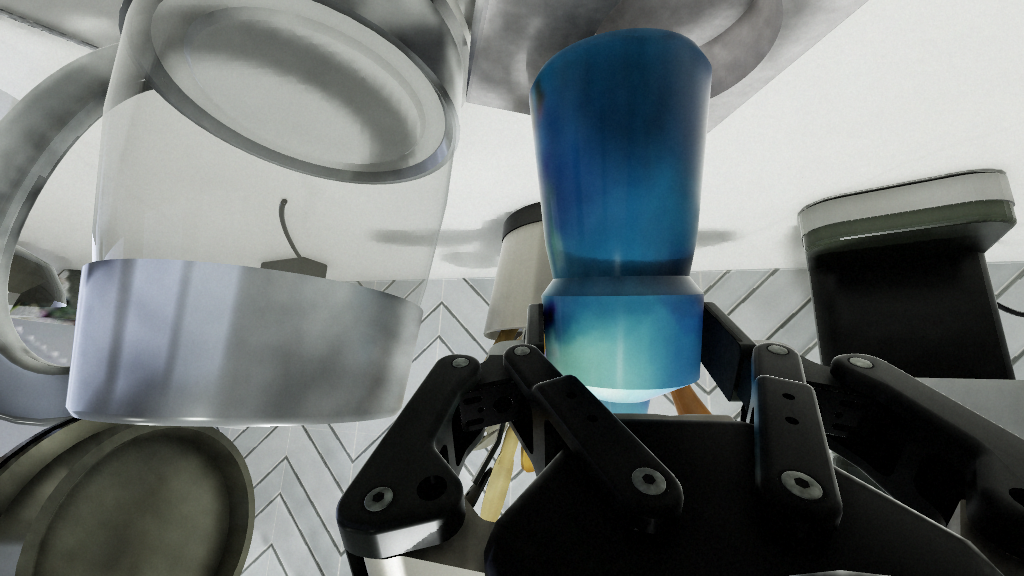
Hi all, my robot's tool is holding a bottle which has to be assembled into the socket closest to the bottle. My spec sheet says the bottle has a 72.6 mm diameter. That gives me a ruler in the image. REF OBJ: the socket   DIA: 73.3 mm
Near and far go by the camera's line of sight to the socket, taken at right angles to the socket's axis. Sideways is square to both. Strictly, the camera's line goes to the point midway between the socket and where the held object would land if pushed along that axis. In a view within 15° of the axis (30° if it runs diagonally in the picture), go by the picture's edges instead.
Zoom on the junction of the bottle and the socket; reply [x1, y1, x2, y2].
[330, 10, 880, 560]
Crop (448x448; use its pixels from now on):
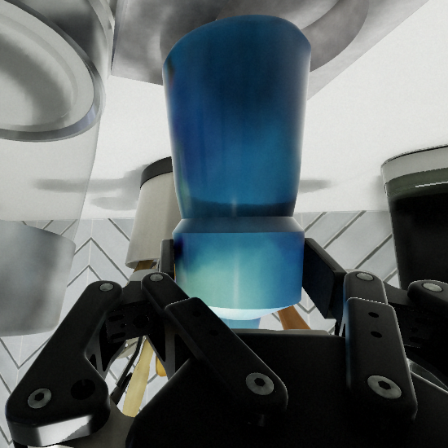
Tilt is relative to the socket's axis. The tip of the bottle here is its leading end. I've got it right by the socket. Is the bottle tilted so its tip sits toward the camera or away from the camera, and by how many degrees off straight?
Tip toward the camera, 13.5°
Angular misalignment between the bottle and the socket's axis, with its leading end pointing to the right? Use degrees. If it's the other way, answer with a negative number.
1.4
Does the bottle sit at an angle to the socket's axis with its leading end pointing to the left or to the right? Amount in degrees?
right, 1.4 degrees
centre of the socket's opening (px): (282,35)
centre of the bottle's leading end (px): (232,57)
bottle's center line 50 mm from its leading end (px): (233,154)
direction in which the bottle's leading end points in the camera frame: [-0.02, -1.00, 0.00]
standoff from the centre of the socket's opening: 11 mm
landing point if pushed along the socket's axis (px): (231,39)
